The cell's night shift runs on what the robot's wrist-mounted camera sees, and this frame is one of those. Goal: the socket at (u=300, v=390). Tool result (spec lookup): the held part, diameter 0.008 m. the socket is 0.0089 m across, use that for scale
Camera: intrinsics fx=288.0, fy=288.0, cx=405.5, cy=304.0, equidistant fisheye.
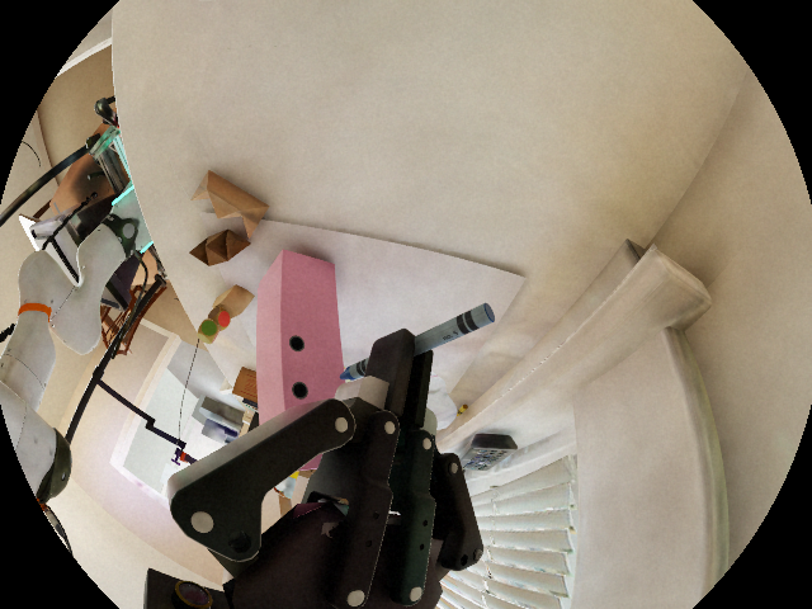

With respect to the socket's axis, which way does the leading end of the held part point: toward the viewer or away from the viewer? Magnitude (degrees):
5 degrees toward

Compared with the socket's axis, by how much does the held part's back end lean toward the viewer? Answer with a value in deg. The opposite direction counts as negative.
-5

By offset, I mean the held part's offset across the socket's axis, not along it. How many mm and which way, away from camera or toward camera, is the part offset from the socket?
12.1 mm away from the camera.

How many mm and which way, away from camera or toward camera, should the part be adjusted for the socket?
12.1 mm toward the camera.
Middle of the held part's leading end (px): (340, 377)
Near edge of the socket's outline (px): (294, 392)
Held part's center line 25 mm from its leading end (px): (370, 365)
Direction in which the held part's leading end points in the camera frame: [-0.74, 0.41, 0.54]
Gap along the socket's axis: 29.3 mm
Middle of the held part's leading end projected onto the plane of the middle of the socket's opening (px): (317, 387)
